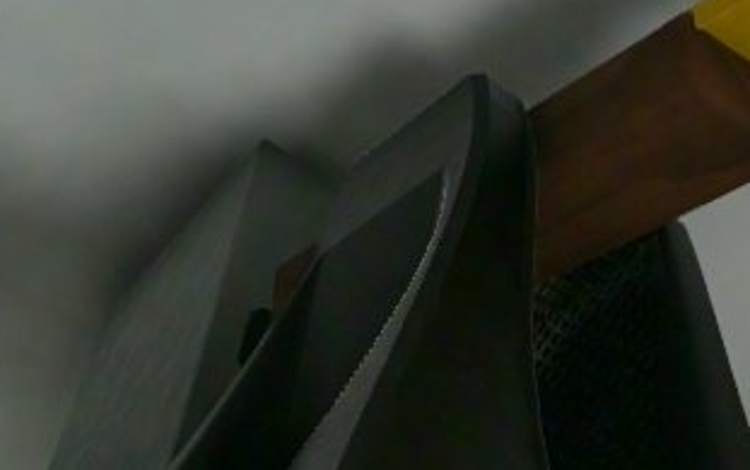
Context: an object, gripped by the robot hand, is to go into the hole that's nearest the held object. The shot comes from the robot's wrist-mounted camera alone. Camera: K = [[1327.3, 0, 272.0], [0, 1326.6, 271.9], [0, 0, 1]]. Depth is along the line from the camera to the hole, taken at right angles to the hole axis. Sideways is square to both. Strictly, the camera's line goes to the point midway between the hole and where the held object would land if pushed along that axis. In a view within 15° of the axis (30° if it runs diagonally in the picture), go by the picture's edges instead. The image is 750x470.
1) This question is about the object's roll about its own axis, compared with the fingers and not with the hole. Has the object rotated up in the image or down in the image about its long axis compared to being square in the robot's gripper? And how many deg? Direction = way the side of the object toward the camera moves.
10 degrees down
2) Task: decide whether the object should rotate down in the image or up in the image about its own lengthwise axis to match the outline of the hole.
Up
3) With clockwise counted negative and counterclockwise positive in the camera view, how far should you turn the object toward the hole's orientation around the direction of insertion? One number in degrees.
-12°
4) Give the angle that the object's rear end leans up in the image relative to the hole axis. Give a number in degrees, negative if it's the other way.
-9
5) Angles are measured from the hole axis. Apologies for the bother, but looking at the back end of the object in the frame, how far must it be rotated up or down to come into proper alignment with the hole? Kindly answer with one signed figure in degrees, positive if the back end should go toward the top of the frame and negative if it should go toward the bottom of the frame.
+9°
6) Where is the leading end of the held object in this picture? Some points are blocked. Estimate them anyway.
x=318, y=321
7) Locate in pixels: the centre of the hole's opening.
x=303, y=368
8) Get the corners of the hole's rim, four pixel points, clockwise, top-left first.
x=253, y=301, x=366, y=366, x=353, y=436, x=234, y=370
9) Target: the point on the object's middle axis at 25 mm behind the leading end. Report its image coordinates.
x=461, y=241
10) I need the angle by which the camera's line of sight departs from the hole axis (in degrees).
46
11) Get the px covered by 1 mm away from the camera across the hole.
5.6
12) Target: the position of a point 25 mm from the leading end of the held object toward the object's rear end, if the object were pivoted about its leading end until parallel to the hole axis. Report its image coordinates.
x=444, y=207
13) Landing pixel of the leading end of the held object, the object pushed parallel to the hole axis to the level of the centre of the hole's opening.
x=289, y=347
